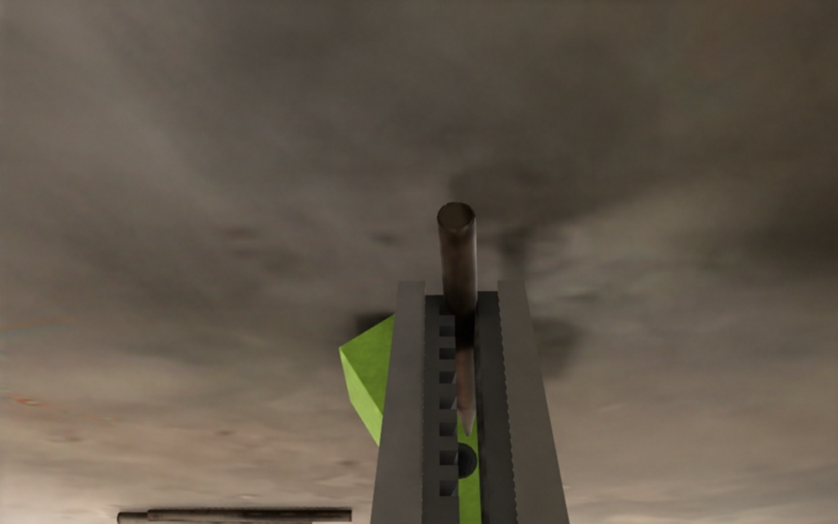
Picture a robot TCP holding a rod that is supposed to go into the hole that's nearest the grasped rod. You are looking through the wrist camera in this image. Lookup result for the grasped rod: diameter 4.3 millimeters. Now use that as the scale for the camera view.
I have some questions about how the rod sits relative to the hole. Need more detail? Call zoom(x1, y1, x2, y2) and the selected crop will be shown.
zoom(390, 350, 550, 510)
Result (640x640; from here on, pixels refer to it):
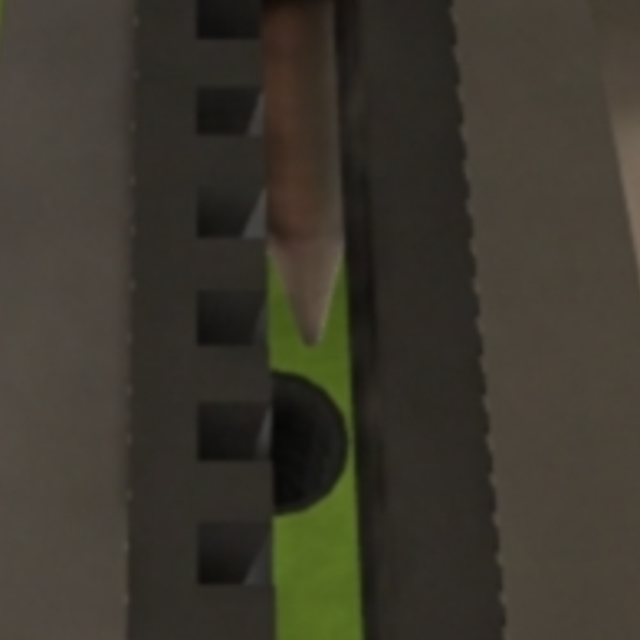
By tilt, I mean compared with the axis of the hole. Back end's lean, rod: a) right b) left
b
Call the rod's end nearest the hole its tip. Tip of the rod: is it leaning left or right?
Right.
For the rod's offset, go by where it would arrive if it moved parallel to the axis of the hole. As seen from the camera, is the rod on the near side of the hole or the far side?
far
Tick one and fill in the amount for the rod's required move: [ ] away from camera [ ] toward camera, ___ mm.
Toward camera, 3.8 mm
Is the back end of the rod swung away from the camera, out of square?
Yes
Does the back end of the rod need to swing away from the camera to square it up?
No
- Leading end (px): [310, 338]
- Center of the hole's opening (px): [275, 442]
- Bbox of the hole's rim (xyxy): [212, 380, 338, 504]
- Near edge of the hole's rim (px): [265, 505]
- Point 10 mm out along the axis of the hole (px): [284, 380]
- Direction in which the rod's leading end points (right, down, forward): [0.07, 0.54, 0.84]
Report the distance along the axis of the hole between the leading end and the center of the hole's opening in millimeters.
Unclear when looking along the axis: about 0 to 8 mm. A side view would settle it.
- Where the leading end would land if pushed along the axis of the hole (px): [306, 363]
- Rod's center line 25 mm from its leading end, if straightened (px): [342, 147]
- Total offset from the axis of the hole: 3.9 mm
